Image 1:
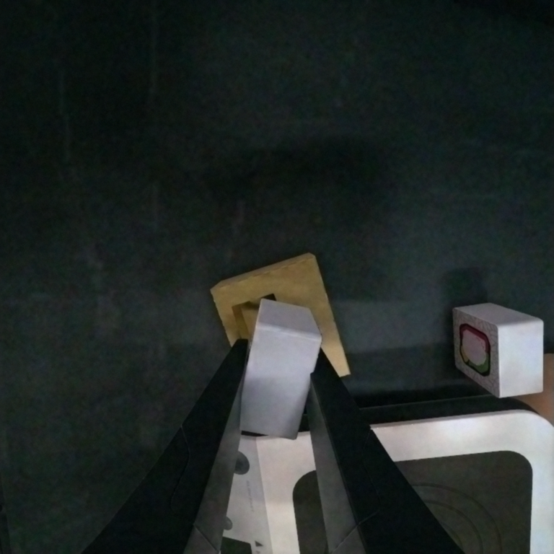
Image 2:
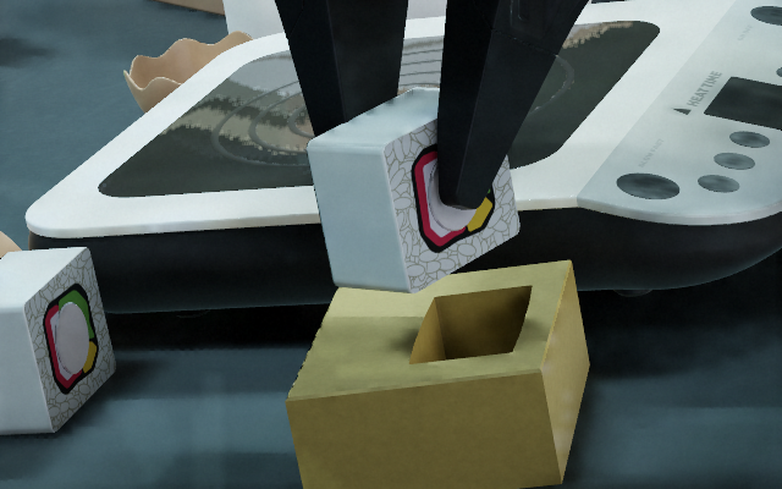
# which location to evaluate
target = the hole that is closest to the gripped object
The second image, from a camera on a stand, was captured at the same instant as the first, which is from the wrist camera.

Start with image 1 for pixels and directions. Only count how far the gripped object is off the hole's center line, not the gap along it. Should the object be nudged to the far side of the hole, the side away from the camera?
Yes
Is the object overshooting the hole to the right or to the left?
right
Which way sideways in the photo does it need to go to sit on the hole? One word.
left
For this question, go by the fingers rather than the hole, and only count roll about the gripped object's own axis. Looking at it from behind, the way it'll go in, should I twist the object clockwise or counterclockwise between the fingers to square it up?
counterclockwise
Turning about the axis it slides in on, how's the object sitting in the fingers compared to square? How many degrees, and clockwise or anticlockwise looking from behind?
12 degrees clockwise
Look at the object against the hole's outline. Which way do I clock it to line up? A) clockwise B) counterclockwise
B
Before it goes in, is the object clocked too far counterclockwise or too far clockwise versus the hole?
clockwise
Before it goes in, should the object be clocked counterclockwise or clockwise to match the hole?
counterclockwise
